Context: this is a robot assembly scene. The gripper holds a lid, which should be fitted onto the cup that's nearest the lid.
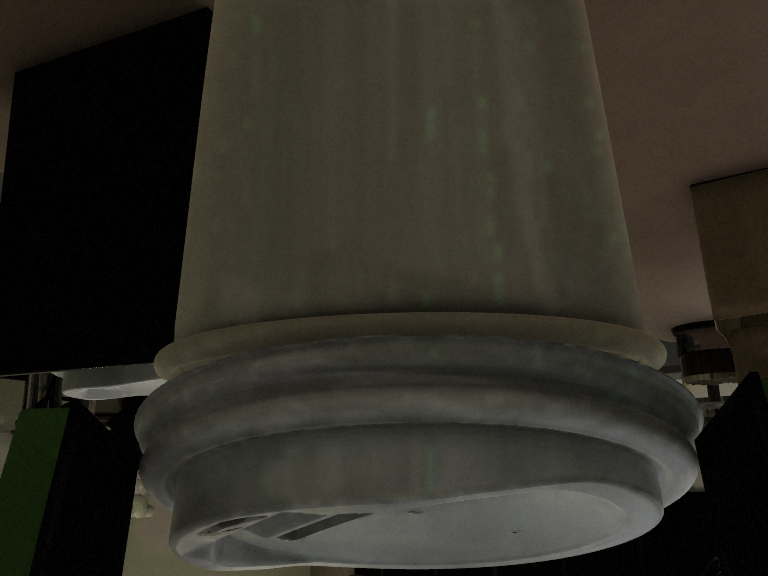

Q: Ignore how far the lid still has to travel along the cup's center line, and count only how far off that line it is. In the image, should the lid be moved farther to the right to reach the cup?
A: No
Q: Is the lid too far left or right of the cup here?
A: right
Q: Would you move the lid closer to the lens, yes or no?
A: No
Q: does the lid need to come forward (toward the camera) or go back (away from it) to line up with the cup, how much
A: back, 5.6 mm
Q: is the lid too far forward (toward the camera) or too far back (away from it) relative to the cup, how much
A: too far forward, 5.6 mm
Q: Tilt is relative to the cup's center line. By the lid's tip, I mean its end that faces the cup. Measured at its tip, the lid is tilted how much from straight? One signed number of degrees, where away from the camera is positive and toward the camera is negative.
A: +16°
